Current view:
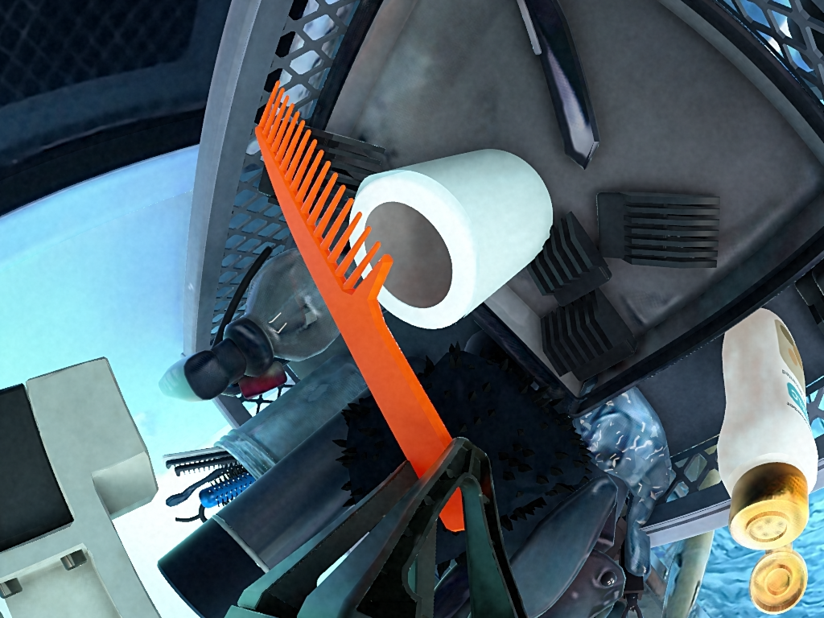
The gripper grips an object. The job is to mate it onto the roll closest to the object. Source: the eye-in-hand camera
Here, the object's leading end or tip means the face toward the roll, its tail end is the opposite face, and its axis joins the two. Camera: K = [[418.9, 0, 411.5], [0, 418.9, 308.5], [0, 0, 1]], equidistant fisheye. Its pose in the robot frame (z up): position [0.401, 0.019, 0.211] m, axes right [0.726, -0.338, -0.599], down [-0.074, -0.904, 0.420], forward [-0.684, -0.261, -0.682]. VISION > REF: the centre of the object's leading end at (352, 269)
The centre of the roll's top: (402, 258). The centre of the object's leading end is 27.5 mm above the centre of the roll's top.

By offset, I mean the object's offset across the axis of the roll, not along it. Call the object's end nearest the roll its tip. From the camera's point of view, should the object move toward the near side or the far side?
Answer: Toward the far side.

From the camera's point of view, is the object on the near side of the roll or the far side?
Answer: The near side.

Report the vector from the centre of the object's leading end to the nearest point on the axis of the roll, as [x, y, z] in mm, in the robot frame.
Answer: [-0.7, -5.3, 0.0]

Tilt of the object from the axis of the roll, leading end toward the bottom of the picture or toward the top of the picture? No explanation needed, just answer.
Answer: down

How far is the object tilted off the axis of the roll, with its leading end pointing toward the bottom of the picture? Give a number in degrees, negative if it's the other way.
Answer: 15

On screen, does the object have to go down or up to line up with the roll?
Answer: Down

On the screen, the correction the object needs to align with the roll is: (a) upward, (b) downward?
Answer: (b) downward

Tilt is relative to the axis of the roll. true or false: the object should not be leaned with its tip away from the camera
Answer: false

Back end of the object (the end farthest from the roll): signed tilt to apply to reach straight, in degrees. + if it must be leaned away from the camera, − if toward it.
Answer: -3°
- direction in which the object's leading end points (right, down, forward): [0.73, -0.20, 0.66]
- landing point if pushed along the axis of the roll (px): (399, 245)
